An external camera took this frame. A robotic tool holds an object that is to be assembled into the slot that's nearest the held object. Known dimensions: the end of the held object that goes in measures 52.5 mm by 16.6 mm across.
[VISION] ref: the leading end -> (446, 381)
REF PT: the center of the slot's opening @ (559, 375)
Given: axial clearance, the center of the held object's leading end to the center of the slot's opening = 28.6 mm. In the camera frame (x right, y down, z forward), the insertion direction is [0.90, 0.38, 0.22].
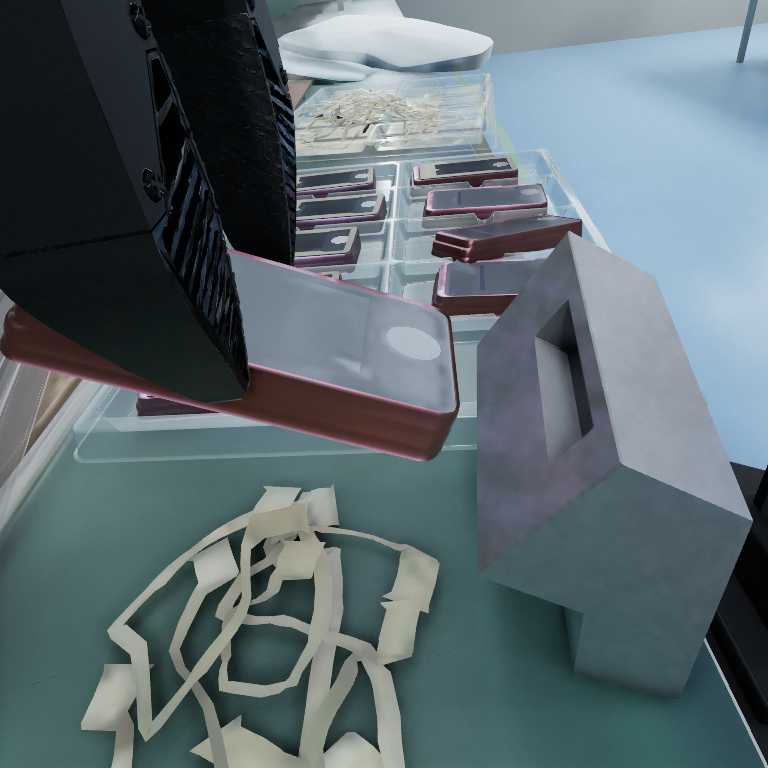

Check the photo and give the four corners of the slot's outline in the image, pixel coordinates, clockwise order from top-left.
(568, 298), (593, 428), (549, 466), (534, 336)
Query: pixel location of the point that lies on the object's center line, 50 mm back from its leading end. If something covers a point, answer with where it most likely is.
(268, 334)
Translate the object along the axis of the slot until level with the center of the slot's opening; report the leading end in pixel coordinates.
(533, 419)
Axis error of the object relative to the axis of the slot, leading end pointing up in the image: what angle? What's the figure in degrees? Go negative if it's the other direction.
8.8
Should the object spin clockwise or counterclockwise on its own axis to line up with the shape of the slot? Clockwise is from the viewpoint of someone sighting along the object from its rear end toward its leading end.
Clockwise
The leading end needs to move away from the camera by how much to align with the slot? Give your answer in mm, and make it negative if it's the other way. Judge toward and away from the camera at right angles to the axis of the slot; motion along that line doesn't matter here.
-3.0
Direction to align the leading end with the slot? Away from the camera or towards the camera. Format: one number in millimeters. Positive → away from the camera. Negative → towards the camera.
-3.0
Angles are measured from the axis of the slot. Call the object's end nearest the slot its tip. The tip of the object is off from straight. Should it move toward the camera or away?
away
